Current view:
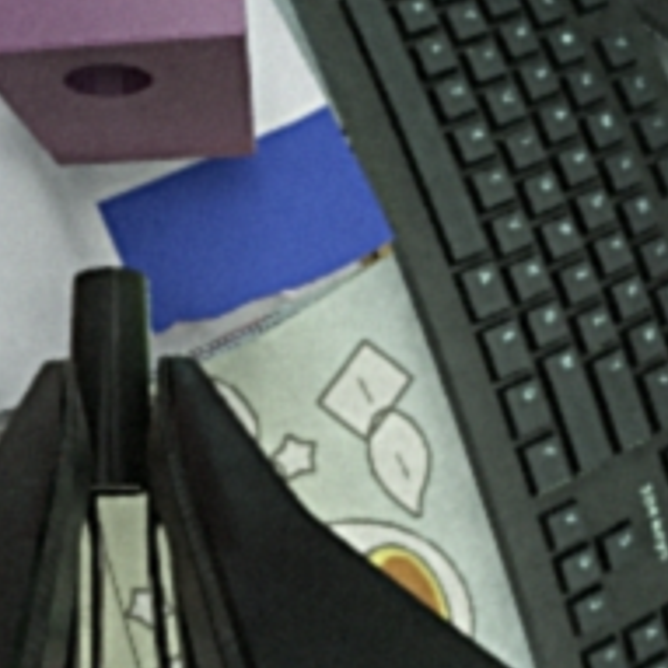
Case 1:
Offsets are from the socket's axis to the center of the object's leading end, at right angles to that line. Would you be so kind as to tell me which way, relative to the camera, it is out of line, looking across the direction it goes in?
Away from the camera

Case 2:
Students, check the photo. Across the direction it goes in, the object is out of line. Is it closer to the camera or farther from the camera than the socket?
Farther

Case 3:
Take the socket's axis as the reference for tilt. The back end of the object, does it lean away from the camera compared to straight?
No
